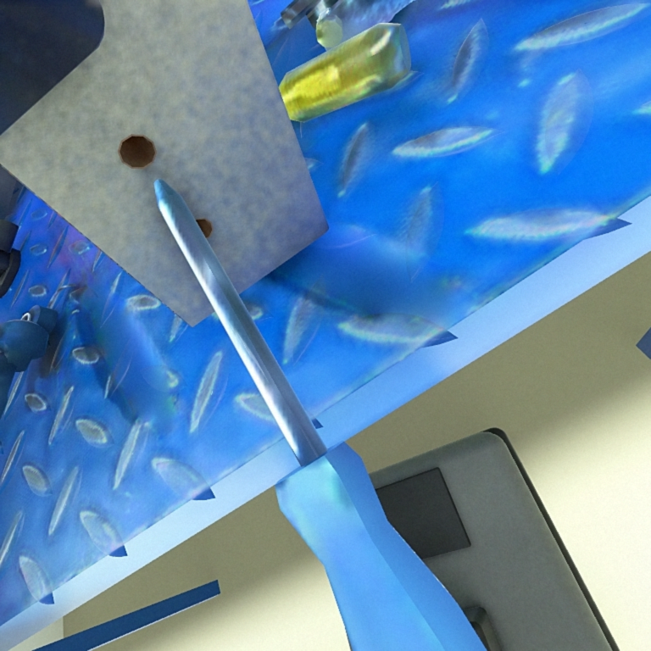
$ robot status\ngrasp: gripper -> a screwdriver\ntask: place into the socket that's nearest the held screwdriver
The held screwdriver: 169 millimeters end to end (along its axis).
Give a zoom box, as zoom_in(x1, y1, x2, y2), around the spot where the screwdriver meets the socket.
zoom_in(70, 70, 270, 270)
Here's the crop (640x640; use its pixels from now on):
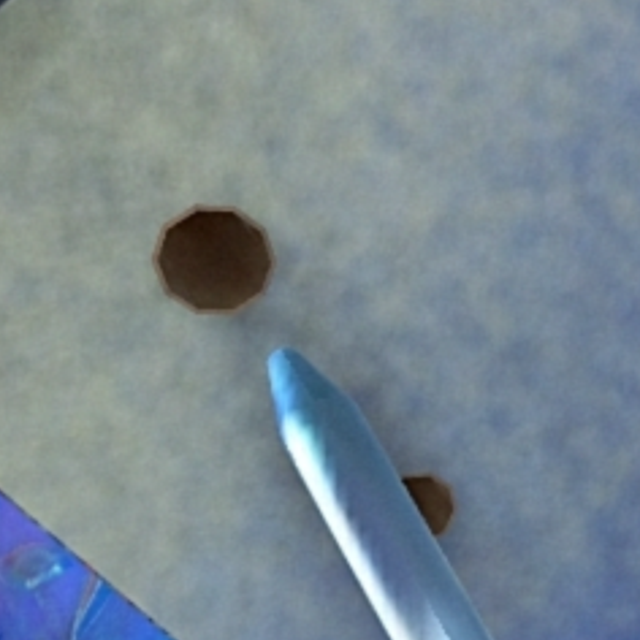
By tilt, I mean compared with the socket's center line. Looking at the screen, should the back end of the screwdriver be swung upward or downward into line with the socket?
upward
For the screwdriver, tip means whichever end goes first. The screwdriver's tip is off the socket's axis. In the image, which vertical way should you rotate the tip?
Down
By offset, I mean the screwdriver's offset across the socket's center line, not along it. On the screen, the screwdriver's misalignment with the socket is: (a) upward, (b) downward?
(b) downward
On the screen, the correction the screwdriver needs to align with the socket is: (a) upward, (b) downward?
(a) upward
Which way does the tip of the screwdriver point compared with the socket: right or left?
Left
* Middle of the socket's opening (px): (215, 261)
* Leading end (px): (282, 358)
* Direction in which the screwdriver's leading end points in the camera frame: [-0.52, -0.82, 0.22]
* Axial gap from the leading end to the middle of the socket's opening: 1.2 mm
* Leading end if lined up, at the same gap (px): (220, 268)
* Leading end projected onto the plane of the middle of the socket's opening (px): (278, 351)
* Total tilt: 22°
